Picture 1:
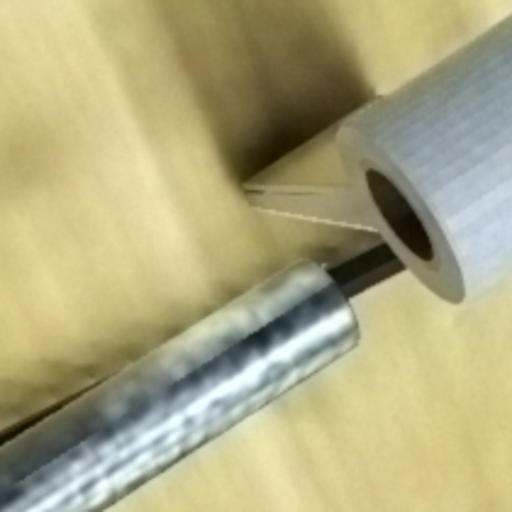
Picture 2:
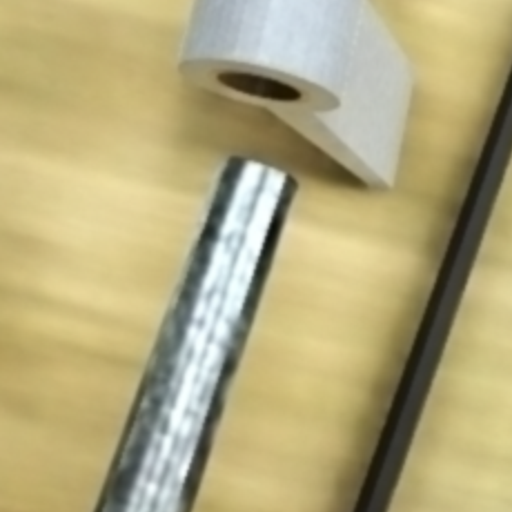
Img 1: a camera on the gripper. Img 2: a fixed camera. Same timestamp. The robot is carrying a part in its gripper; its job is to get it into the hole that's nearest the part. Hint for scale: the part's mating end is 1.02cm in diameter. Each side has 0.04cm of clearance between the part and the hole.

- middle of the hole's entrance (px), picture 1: [399, 215]
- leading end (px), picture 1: [328, 301]
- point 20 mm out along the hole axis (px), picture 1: [235, 324]
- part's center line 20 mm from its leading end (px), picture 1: [163, 407]
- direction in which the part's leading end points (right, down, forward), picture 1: [0.83, -0.47, 0.29]
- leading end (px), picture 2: [259, 172]
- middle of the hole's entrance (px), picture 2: [259, 86]
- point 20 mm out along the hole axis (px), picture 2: [221, 242]
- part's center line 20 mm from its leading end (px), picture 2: [205, 331]
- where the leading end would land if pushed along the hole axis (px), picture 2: [279, 87]
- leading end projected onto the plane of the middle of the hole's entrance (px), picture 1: [418, 241]

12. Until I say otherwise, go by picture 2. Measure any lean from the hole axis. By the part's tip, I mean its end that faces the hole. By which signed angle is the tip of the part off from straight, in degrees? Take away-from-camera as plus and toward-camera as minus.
+5.5°

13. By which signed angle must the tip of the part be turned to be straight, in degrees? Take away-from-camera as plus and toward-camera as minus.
-5.5°

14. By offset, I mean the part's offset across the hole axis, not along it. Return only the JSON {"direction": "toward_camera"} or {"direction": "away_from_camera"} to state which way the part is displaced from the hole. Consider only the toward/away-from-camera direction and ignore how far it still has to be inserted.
{"direction": "toward_camera"}

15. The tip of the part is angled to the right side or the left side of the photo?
It is angled to the right side.

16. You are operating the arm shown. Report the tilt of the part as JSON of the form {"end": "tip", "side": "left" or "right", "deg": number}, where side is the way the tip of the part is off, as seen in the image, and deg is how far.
{"end": "tip", "side": "right", "deg": 5.6}

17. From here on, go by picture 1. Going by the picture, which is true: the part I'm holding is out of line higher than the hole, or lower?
lower
